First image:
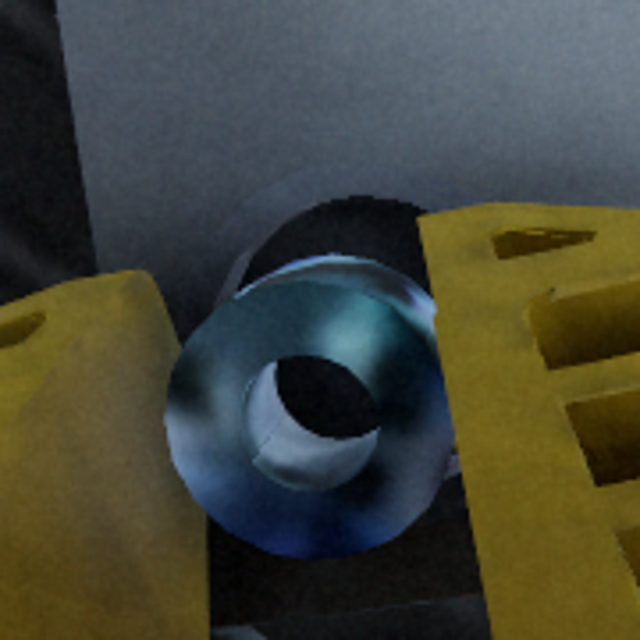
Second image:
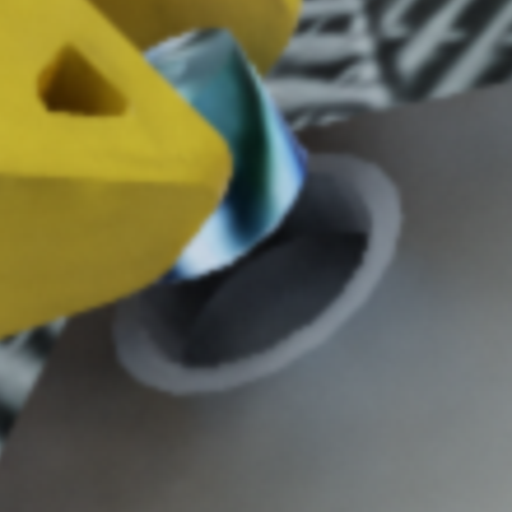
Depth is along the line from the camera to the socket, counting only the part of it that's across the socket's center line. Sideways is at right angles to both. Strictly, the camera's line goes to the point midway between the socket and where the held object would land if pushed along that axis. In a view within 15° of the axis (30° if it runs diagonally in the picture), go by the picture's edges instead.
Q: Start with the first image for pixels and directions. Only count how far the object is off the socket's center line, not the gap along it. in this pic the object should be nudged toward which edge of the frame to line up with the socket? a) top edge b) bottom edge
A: a
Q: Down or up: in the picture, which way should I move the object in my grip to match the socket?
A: up
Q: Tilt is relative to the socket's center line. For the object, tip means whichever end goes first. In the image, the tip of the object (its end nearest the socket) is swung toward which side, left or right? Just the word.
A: right
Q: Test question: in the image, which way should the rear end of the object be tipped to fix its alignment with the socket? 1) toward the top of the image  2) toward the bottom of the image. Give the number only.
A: 1
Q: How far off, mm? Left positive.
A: 1 mm
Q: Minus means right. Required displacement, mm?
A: -1 mm
